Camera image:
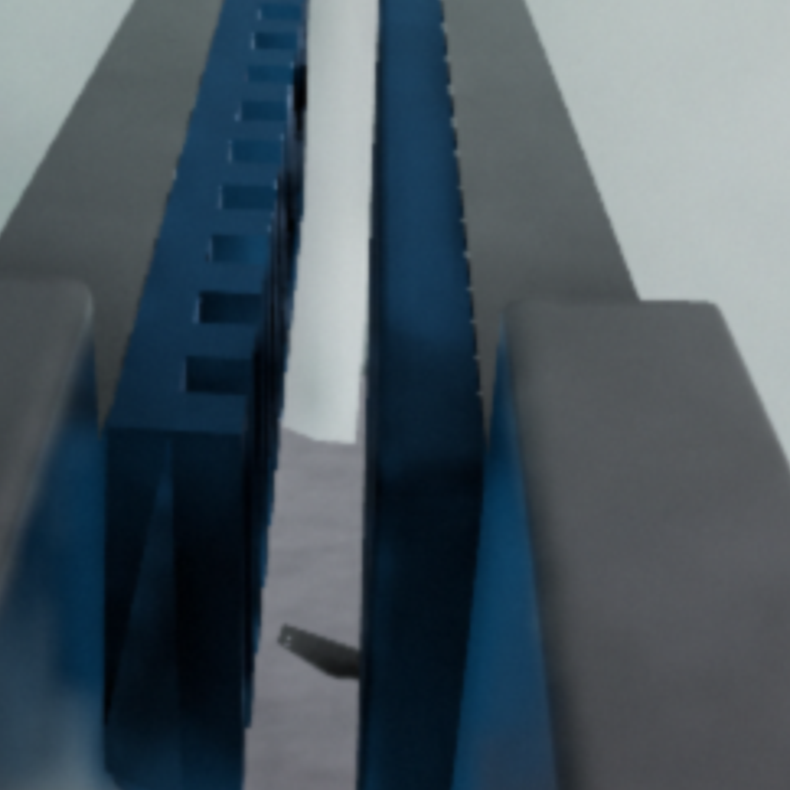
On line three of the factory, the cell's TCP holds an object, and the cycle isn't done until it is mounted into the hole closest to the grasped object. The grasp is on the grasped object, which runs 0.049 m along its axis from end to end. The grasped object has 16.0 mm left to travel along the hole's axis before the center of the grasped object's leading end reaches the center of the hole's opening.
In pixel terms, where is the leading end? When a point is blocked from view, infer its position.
(317, 434)
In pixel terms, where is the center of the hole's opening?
(336, 659)
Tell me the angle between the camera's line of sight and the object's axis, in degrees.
55
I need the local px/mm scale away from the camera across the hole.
8.7
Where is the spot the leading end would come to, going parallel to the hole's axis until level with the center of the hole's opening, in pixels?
(275, 633)
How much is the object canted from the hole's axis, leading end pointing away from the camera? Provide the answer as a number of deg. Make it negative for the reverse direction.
7
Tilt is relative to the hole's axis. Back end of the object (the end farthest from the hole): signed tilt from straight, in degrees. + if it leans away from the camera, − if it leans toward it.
-7°
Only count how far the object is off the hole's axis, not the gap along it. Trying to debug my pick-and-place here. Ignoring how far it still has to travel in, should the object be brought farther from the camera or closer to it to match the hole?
Closer
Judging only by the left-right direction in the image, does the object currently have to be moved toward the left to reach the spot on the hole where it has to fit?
No
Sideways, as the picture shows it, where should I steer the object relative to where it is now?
Further right
